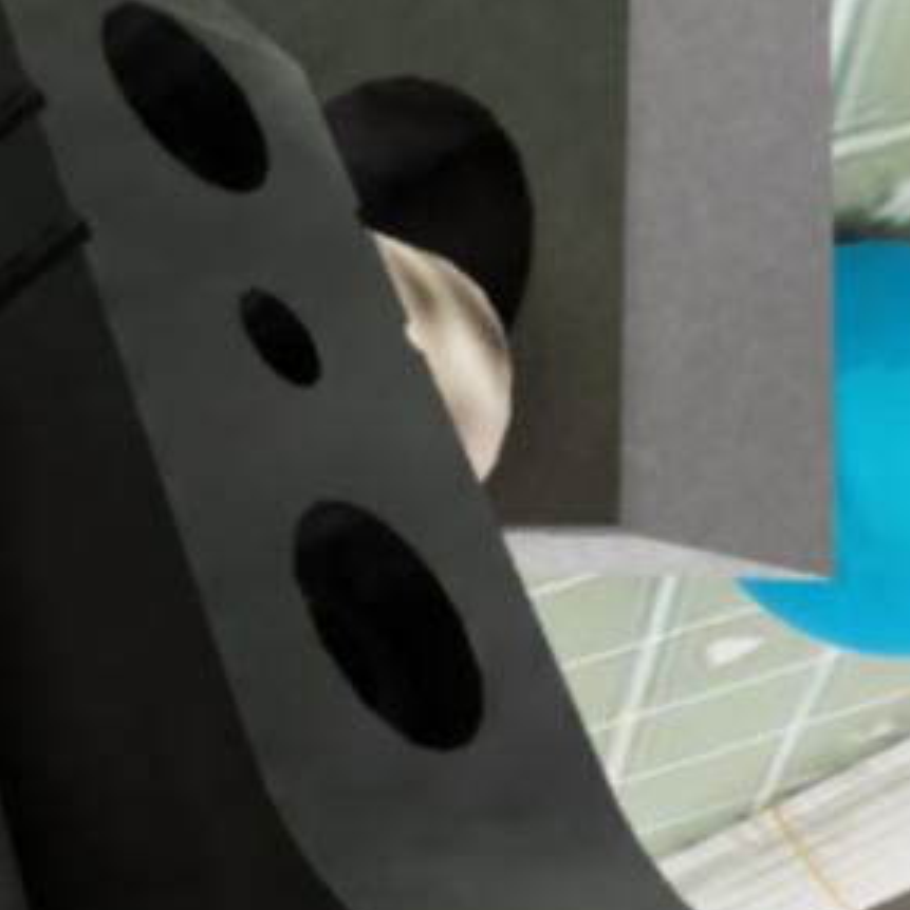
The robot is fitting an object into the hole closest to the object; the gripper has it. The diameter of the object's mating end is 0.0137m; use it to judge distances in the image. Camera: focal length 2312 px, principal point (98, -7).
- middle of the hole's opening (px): (379, 251)
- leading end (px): (395, 399)
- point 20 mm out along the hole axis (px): (110, 163)
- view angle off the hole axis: 39.4°
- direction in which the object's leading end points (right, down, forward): [0.68, 0.30, 0.67]
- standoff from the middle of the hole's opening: 6.1 mm
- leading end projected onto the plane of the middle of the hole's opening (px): (471, 419)

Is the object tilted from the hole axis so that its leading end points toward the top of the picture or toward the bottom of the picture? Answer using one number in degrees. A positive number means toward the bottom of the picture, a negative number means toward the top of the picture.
1.7

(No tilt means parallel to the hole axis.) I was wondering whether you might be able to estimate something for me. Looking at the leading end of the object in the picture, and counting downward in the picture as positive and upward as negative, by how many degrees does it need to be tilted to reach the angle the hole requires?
-1.7°

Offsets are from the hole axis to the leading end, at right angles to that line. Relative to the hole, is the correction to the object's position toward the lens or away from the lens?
Away from the lens

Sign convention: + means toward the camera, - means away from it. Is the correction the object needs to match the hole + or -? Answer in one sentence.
The correction is -.
